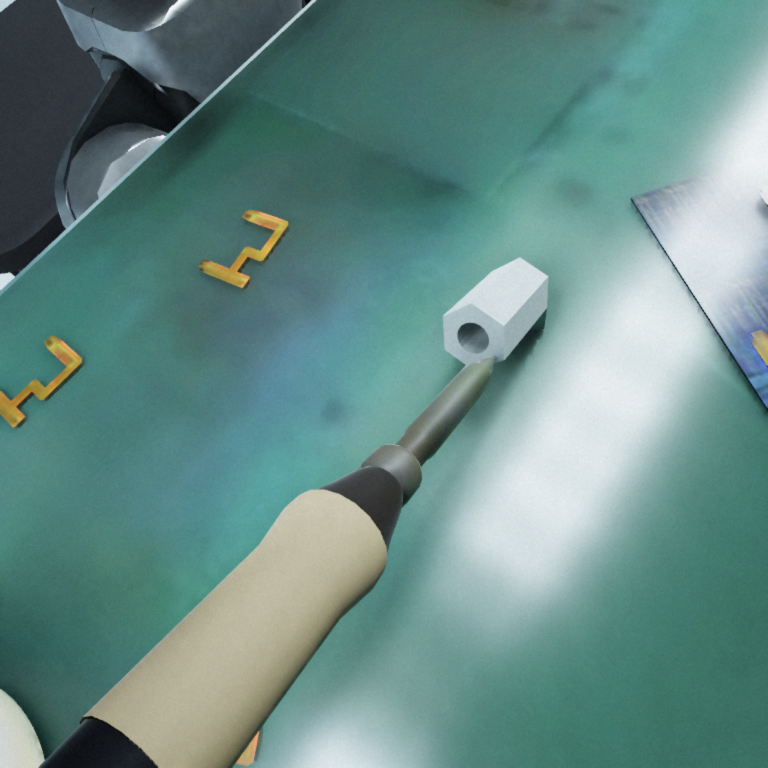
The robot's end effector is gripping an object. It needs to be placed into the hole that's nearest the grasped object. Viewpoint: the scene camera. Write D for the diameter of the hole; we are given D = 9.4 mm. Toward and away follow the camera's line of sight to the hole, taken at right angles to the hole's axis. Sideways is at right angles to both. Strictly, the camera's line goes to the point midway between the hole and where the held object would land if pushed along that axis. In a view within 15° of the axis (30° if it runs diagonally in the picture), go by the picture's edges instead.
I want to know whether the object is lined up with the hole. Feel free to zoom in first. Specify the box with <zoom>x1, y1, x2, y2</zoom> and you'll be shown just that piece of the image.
<zoom>430, 290, 550, 410</zoom>
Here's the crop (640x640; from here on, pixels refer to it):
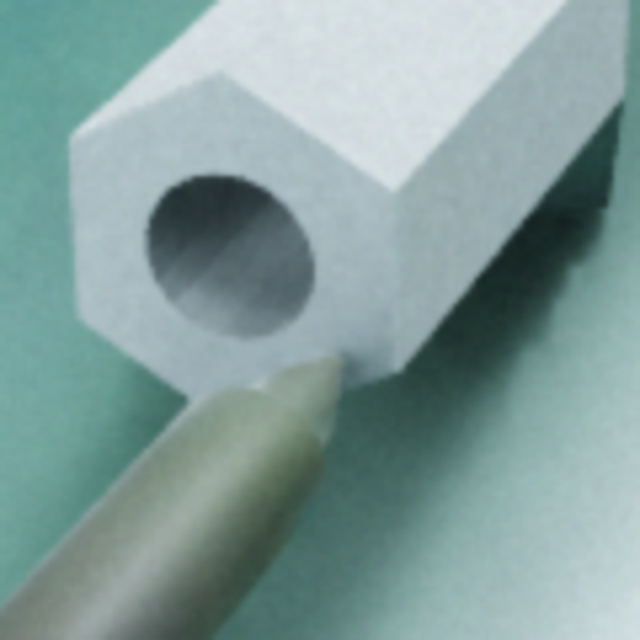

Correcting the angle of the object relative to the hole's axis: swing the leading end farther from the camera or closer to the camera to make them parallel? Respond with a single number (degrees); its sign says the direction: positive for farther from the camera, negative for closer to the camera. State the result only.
-5

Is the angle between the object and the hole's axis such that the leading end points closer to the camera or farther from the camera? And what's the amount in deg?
5 deg farther

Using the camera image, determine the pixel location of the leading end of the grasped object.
(332, 364)

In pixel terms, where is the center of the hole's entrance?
(229, 257)

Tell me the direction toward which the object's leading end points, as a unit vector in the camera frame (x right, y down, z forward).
[0.48, -0.43, 0.77]

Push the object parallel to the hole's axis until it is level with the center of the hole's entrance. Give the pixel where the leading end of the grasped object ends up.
(351, 342)
